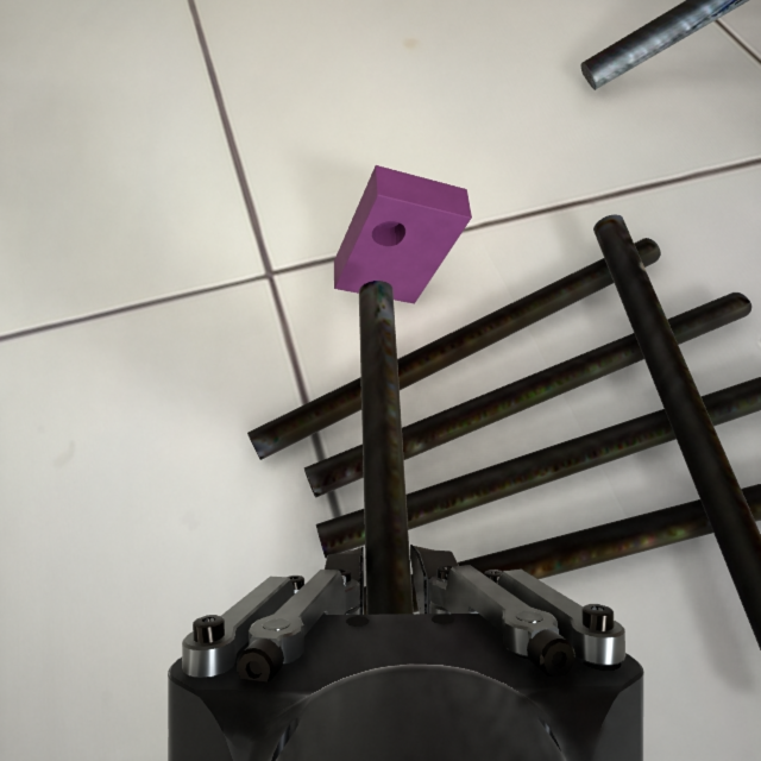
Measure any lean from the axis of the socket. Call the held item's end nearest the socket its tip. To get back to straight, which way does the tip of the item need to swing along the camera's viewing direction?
Toward the camera
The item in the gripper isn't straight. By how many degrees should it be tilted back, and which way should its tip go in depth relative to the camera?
3°, tip toward the camera
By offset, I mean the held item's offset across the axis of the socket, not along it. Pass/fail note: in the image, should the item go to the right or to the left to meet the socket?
To the right
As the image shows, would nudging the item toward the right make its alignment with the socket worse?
No
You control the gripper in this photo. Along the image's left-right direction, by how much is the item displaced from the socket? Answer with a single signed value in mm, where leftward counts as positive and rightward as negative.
+9.0 mm
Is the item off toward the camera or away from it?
away
